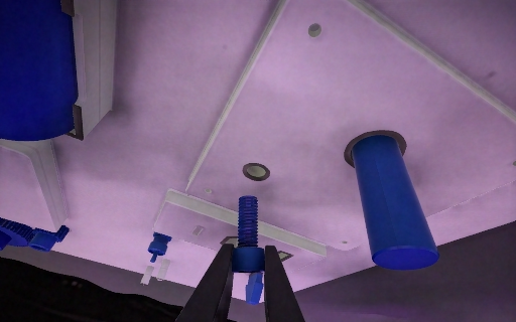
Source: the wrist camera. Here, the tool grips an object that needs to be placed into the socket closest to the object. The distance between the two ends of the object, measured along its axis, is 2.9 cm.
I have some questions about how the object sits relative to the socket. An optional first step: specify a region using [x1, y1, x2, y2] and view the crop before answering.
[190, 150, 330, 290]
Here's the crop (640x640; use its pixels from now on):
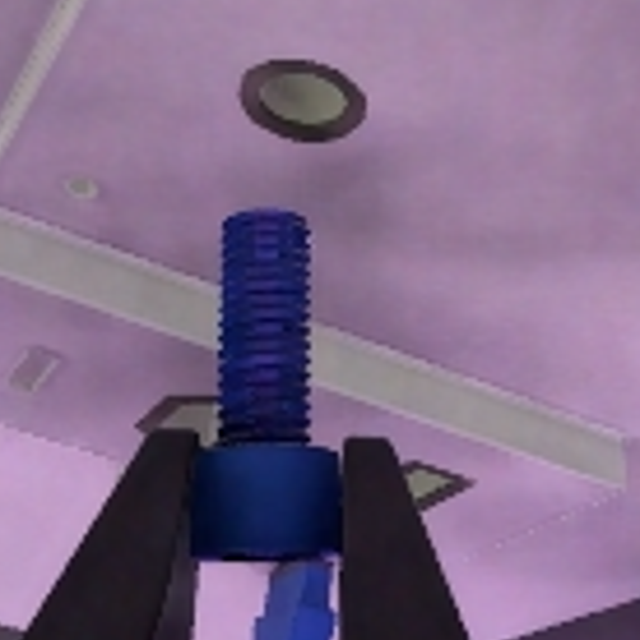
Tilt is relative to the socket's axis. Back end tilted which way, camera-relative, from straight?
Away from the camera.
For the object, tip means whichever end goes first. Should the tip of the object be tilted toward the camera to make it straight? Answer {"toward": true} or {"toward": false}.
{"toward": false}
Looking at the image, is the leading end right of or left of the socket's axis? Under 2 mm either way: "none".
none
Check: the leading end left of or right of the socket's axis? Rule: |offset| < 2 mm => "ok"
ok
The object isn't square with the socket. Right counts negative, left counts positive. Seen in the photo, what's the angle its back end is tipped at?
-10°
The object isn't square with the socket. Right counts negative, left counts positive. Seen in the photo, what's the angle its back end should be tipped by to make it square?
10°
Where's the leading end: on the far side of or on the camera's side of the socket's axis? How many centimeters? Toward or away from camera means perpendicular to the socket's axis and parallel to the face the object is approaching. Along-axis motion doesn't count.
far side, 0.3 cm
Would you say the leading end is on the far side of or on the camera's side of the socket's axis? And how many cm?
far side, 0.3 cm
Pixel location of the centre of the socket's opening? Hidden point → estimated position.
(302, 102)
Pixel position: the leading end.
(265, 223)
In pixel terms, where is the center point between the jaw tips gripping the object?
(287, 446)
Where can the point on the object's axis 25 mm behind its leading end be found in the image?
(269, 511)
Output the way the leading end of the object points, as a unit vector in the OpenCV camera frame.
[-0.03, -0.89, 0.46]
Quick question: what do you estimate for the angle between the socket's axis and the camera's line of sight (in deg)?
51 degrees
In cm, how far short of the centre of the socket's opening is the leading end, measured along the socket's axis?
1.3 cm
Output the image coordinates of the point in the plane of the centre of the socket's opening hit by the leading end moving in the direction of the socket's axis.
(285, 115)
